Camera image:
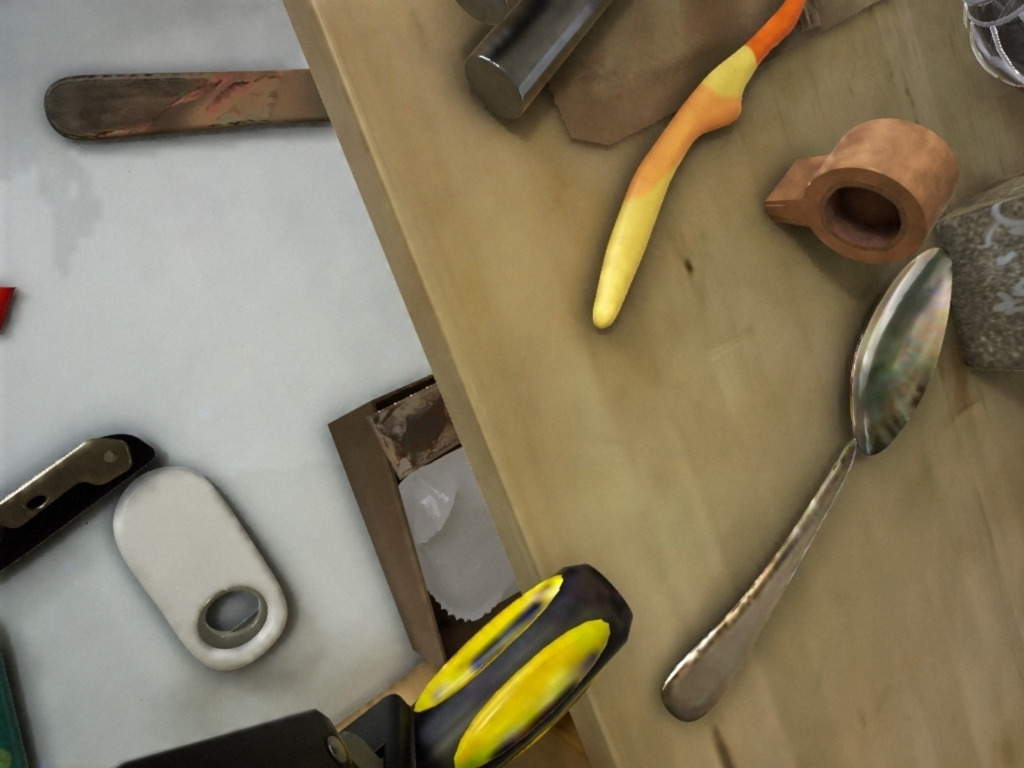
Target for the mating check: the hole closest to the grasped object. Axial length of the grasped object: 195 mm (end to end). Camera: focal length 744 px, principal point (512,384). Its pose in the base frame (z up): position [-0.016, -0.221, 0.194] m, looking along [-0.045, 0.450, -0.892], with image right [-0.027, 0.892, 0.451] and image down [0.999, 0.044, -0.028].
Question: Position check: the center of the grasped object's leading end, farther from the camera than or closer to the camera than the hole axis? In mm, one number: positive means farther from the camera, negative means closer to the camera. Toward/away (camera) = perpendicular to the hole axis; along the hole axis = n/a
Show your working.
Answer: Leading end at (610,588), hole at (861,217)
Gap along the axis ≈ 152.8 mm
Pushed straight in, it lands at (875,199)
Its miss has a component of 22.7 px closer to the camera
Scale that way ≈ 2.32 px/mm
Offset = 22.7 / 2.32 = 9.8 mm
Answer: -9.8
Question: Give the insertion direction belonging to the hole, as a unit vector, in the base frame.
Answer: [-0.76, 0.65, 0.00]
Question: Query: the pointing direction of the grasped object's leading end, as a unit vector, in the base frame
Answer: [-0.62, 0.78, 0.09]
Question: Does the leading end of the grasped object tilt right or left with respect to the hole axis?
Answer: right
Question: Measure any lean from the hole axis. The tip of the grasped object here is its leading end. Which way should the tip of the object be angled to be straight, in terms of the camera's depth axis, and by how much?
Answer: Toward the camera, 2°
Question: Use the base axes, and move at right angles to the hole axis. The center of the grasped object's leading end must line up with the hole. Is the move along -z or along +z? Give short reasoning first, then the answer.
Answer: Move right ≈ -0.5 mm, along [0.54, 0.62, 0.57]
Move farther from the camera ≈ 9.8 mm, along [0.37, 0.43, -0.82]
z: -0.5 × 0.57 + 9.8 × -0.82 = -8.3 mm
Answer: -z
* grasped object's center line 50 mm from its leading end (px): (458,731)
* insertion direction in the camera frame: [0.60, -0.73, 0.33]
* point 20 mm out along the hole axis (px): (834,257)
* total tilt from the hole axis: 12°
